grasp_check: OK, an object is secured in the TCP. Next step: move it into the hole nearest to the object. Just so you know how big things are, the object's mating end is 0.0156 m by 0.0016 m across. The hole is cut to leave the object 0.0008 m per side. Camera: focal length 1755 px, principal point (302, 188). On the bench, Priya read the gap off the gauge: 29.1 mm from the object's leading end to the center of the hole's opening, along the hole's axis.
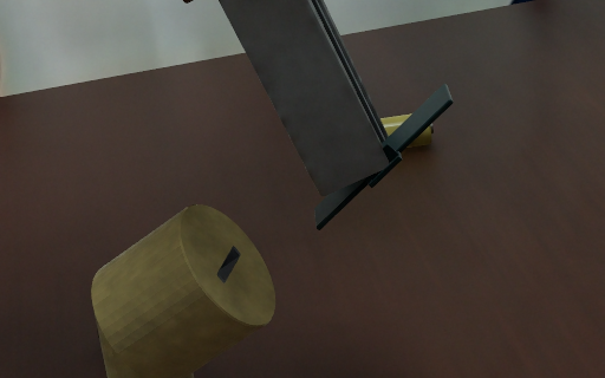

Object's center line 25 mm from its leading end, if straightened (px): (382, 174)
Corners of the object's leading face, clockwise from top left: (313, 208), (317, 211), (319, 231), (315, 228)

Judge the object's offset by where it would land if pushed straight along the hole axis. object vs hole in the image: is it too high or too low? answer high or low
low

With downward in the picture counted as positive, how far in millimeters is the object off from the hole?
+3.6 mm
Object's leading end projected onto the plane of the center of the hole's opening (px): (242, 269)

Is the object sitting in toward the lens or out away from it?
out

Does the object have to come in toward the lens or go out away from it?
in
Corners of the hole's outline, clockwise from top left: (232, 247), (239, 255), (224, 281), (217, 273)
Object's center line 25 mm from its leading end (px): (377, 161)
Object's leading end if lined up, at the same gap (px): (303, 213)

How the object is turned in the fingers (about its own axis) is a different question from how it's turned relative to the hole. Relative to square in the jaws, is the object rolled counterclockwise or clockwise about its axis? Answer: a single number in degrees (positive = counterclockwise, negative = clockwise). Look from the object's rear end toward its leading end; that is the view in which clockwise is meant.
8
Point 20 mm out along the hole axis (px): (279, 229)
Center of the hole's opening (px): (228, 264)
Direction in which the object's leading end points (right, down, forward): [-0.70, 0.68, 0.23]
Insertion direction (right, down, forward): [-0.75, 0.52, 0.42]
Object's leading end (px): (316, 219)

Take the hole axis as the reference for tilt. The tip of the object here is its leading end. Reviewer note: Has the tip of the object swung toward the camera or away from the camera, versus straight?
The tip has swung 11° toward the camera.

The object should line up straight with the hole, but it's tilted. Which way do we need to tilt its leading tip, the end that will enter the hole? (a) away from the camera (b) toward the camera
a
